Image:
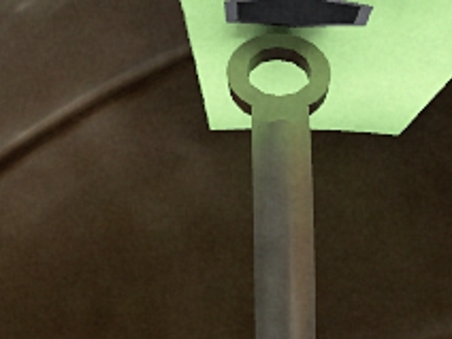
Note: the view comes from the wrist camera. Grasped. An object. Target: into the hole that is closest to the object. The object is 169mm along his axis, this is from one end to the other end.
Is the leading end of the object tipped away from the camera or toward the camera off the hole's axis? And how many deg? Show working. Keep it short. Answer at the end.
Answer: Leading end at (277, 39)
30 mm back along its center line: (282, 188)
If it were straight, that would be at (283, 193)
The difference has a component of 4.1 px toward the camera
At about 1.42 px/mm, that's 4.1 / 1.42 = 2.9 mm
Its rear end leans asin(2.9 / 30) = 6° that way, so its leading end points away from the camera
Final answer: away, 6°

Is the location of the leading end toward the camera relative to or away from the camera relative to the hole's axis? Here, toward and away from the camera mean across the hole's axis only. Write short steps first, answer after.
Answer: Leading end at (277, 39), hole at (297, 11)
Gap along the axis ≈ 2.6 mm
Pushed straight in, it lands at (276, 28)
Its miss has a component of 16.1 px away from the camera
Scale that way ≈ 2.83 px/mm
Offset = 16.1 / 2.83 = 5.7 mm
Final answer: away
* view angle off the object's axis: 54°
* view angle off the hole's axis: 57°
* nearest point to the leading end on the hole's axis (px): (298, 23)
